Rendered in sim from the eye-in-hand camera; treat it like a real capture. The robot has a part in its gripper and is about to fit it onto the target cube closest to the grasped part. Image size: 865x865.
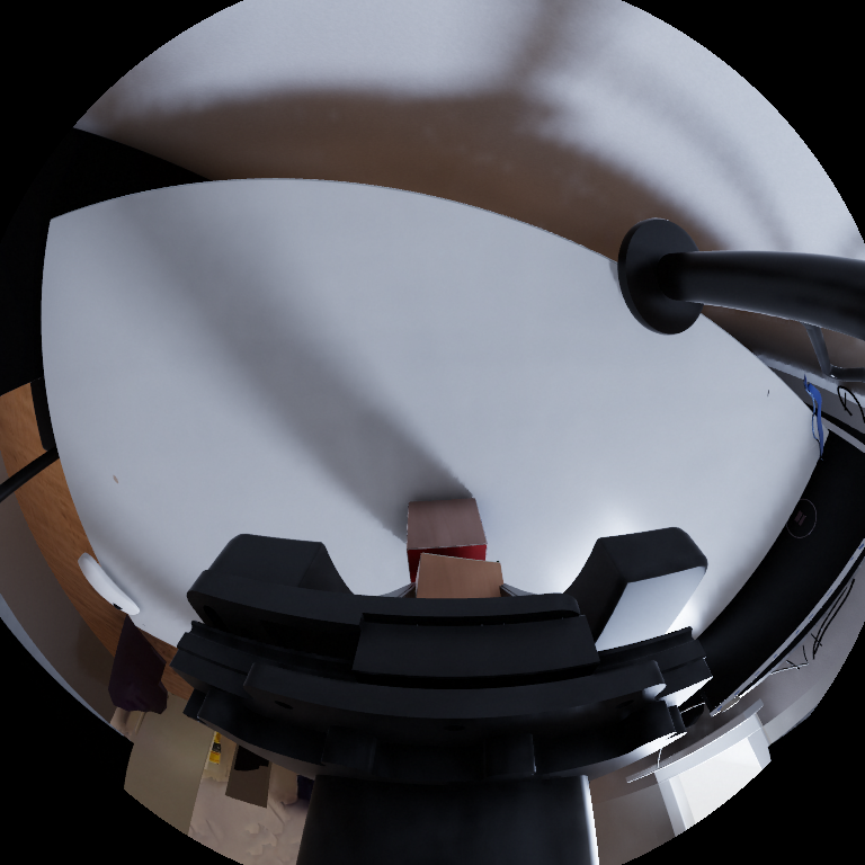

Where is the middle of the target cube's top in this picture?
(447, 573)
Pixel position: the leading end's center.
(453, 581)
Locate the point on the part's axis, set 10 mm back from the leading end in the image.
(453, 596)
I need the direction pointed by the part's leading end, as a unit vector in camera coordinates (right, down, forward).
[0.05, -0.39, 0.92]
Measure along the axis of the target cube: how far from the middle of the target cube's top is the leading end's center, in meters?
0.006 m
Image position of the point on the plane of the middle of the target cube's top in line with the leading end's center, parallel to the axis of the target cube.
(452, 573)
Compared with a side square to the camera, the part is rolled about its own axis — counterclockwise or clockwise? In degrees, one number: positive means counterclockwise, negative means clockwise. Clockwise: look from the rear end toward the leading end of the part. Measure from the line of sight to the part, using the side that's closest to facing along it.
-11
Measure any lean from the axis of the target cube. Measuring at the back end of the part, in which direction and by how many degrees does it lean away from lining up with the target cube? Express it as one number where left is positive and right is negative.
+5°
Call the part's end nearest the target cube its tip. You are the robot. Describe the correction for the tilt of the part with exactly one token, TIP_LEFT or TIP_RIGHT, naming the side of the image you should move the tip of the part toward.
TIP_LEFT
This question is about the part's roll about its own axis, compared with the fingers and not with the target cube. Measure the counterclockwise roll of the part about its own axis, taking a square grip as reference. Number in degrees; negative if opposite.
-11
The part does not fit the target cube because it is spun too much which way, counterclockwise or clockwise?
clockwise
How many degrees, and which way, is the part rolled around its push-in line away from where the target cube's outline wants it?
11° clockwise.
